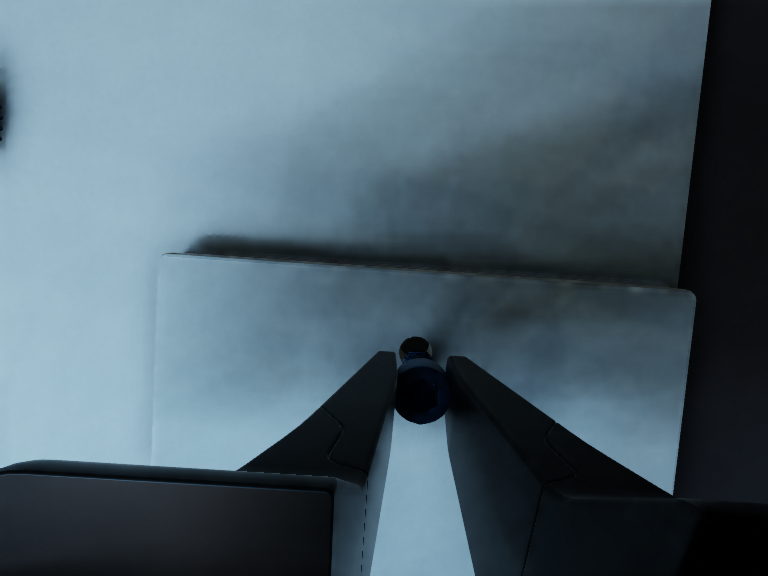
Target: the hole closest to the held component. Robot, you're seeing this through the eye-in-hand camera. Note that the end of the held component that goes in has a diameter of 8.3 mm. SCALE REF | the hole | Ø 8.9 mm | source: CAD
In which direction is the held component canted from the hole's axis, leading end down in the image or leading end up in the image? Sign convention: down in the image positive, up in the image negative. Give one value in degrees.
-1

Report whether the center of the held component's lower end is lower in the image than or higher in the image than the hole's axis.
Lower

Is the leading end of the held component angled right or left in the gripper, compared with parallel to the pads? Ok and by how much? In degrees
3° right
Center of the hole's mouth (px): [415, 352]
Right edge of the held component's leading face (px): [432, 363]
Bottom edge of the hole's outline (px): [415, 368]
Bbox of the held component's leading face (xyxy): [402, 348, 432, 378]
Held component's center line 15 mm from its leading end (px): [419, 378]
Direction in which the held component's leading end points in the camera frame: [0.04, -0.08, 1.00]

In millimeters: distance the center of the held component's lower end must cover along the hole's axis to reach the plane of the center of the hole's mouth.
Can't tell exactly from nearly end-on: probably 0 to 6 mm. A side view would help.
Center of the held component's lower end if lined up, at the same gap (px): [415, 354]
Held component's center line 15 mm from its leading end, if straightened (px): [419, 377]
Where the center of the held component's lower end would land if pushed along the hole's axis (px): [417, 361]
